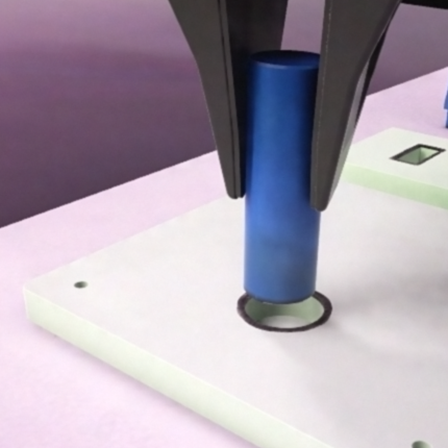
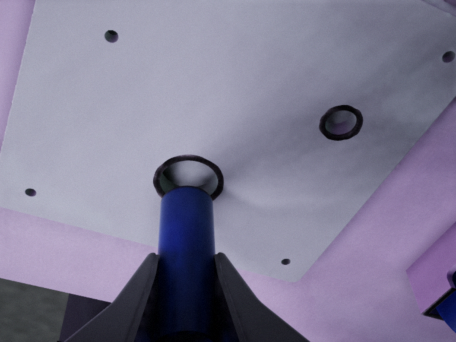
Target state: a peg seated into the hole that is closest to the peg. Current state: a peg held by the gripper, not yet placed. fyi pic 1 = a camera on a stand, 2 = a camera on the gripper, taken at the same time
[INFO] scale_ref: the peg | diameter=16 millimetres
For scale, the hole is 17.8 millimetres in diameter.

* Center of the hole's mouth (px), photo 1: (284,306)
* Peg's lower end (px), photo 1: (279,288)
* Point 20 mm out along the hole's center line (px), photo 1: (286,226)
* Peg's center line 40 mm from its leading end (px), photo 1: (287,109)
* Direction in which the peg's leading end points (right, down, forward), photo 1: [-0.03, 0.89, 0.45]
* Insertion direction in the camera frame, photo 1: [-0.01, 0.89, 0.46]
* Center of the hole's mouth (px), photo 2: (188,182)
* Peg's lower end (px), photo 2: (186,203)
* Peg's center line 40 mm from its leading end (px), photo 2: (186,315)
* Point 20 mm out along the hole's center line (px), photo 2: (187,230)
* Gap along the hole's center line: 6 mm
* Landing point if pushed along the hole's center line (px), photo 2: (187,189)
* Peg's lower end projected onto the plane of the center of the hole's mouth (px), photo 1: (278,312)
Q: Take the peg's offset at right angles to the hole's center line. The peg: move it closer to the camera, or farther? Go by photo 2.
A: Closer
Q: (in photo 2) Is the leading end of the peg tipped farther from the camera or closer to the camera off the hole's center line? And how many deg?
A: 0°
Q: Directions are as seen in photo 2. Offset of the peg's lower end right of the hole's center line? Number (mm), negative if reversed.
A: 0
